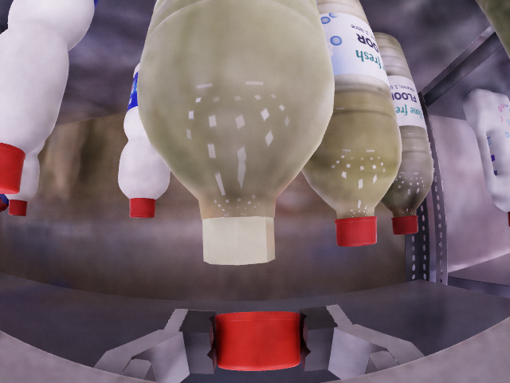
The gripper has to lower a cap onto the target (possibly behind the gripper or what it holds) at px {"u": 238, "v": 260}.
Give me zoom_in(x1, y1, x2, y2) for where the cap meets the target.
zoom_in(170, 210, 340, 380)
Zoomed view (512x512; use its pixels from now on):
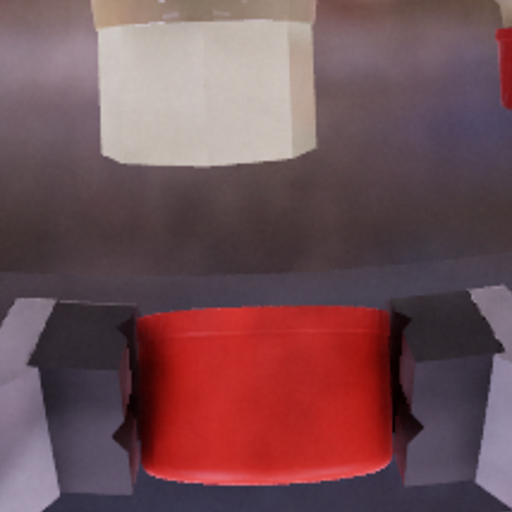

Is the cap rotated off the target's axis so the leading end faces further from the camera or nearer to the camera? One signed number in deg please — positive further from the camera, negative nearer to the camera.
26

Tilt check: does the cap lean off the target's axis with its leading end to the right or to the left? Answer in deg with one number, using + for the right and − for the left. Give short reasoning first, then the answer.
Leading end at (262, 322)
10 mm back along its center line: (265, 402)
If it were straight, that would be at (265, 395)
The difference has a component of 1.7 px to the left
At about 8.29 px/mm, that's 1.7 / 8.29 = 0.2 mm
Its back end leans asin(0.2 / 10) = 1° that way, so its leading end points to the right
=> 1
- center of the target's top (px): (207, 152)
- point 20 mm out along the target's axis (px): (214, 312)
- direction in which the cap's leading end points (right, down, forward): [-0.03, -0.82, 0.57]
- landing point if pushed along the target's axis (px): (256, 151)
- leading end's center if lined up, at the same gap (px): (215, 323)
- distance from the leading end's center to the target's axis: 5.8 mm
